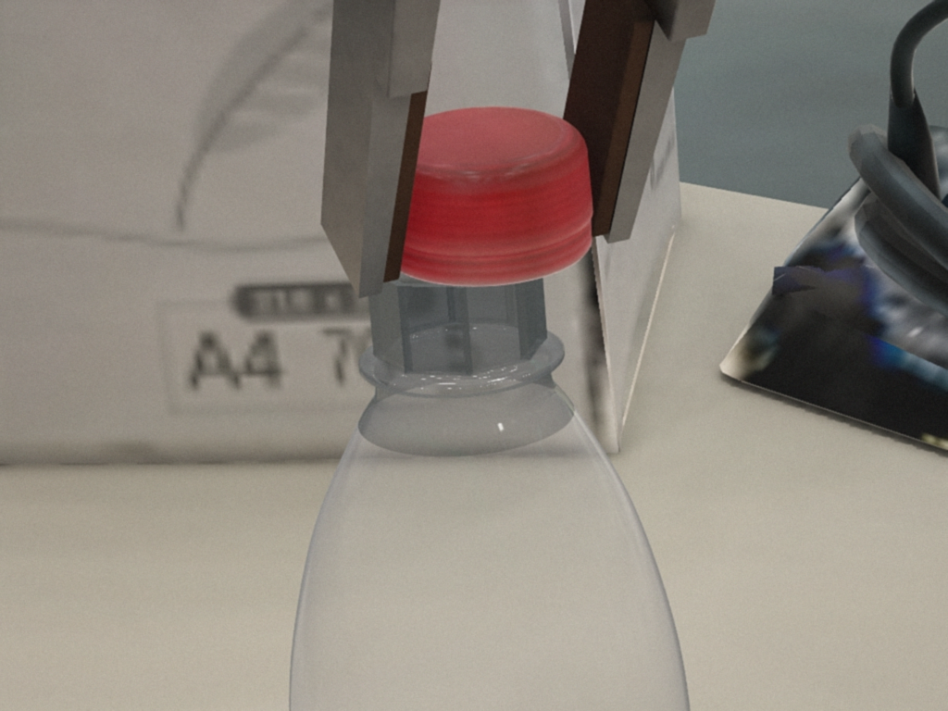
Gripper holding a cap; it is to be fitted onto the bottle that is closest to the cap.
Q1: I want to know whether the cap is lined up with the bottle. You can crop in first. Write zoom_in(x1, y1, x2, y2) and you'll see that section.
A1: zoom_in(310, 0, 740, 430)
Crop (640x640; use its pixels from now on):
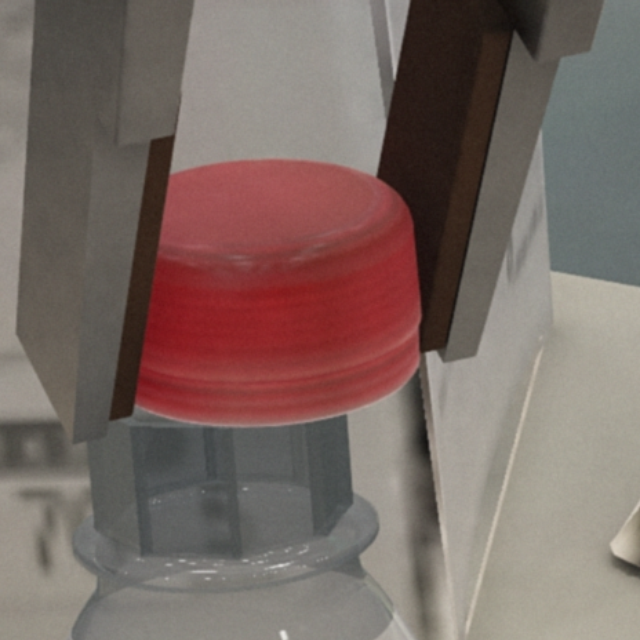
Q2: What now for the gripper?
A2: Swing the cap's tail end 3.9° to the far side, pivoting on its bottom. Move the cap 5.4 mm left and 3.8 mm to the far side. Then slide it straight on.
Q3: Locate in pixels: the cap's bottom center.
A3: [265, 368]
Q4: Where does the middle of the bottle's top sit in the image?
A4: [213, 388]
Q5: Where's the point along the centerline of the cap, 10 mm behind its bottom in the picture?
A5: [259, 277]
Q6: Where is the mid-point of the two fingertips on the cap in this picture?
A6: [248, 337]
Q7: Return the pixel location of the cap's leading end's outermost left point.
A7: [110, 378]
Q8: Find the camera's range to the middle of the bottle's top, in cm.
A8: 56.9 cm
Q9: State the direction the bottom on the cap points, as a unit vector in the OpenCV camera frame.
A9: [0.06, 0.92, 0.40]
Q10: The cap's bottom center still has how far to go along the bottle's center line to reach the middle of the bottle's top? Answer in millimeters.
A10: 2.9 mm
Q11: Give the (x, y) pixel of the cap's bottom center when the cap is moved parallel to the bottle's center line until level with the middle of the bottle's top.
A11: [267, 395]
